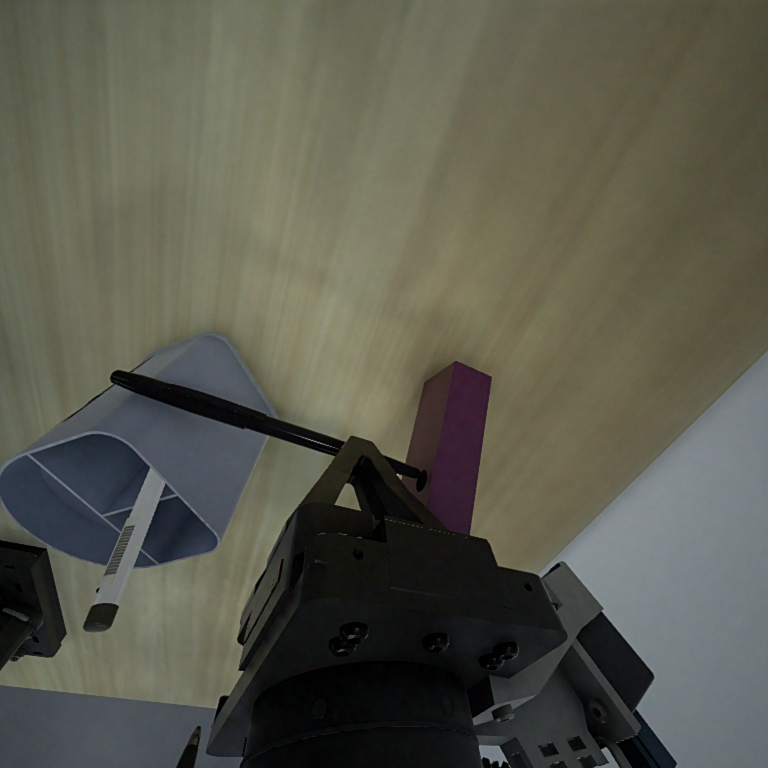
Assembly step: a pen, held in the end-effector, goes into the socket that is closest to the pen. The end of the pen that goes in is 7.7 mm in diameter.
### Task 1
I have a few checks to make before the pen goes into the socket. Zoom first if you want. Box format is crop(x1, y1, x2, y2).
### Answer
crop(370, 430, 470, 530)
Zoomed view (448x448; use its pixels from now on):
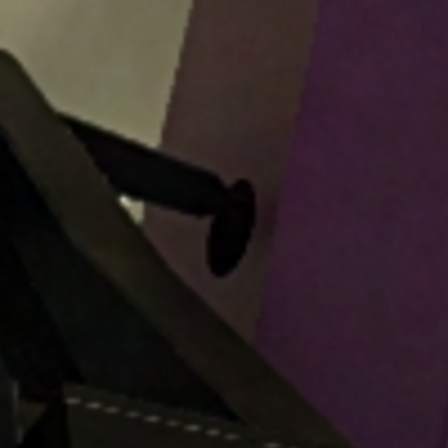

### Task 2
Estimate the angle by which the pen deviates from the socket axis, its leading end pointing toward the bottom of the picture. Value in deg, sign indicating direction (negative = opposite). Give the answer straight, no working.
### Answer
-1.3

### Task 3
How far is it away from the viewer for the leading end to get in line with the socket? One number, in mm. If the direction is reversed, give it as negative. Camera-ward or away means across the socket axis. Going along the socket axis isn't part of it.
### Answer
-1.5
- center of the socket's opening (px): x=230, y=227
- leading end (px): x=221, y=199
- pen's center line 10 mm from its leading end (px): x=147, y=175
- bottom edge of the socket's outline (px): x=215, y=277
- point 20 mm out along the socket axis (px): x=80, y=176
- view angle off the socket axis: 65.3°
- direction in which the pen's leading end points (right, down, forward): [0.91, 0.35, 0.23]
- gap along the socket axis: 1.5 mm
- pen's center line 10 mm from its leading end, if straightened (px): x=147, y=173
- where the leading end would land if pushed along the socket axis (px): x=232, y=203
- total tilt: 1.3°
